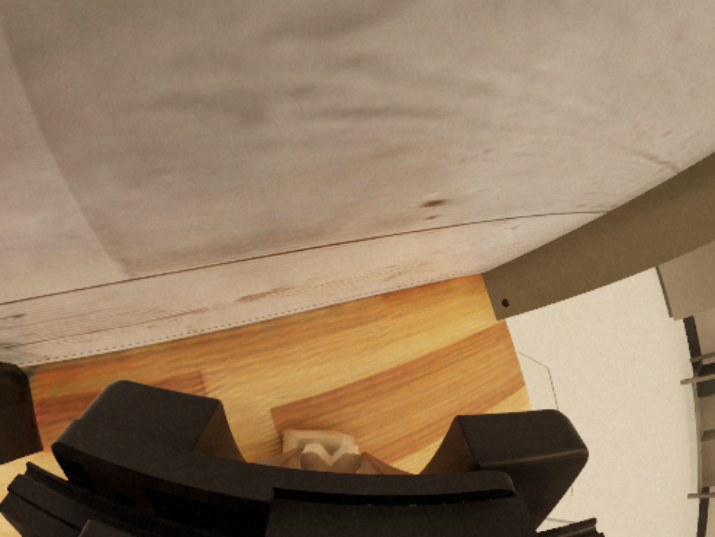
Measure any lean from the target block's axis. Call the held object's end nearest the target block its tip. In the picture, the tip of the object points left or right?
right
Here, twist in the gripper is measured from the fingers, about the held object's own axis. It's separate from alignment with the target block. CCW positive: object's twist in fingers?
+3°
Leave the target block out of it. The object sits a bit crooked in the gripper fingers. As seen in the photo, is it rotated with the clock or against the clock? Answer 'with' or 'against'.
against
